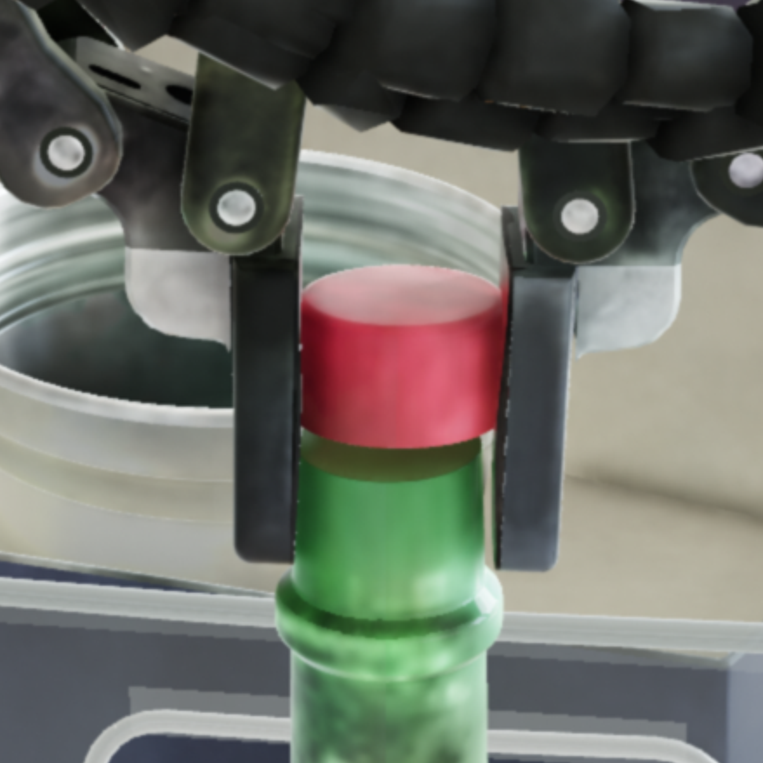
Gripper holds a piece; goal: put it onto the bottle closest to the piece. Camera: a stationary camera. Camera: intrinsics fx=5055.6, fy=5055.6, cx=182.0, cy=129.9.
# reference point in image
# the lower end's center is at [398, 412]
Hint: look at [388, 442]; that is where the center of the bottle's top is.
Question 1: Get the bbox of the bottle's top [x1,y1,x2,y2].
[294, 404, 482, 482]

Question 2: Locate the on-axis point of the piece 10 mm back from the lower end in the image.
[399, 328]

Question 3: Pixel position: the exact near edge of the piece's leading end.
[399, 449]

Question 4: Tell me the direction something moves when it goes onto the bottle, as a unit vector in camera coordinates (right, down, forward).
[0.02, 0.93, 0.36]

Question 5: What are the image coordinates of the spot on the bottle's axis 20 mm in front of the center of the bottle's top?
[388, 278]

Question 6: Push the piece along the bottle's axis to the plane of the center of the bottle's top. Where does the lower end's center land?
[399, 438]

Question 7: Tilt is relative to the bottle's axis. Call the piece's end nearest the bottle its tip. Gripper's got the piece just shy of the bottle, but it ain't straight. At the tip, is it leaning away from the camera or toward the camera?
Toward

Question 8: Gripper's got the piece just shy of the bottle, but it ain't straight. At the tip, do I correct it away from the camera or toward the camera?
Away

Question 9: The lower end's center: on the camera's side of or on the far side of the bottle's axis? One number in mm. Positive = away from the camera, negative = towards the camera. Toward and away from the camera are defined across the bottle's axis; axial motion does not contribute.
+1.2

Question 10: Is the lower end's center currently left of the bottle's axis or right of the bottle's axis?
Right

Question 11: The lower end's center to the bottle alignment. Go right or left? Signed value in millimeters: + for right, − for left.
-1.2
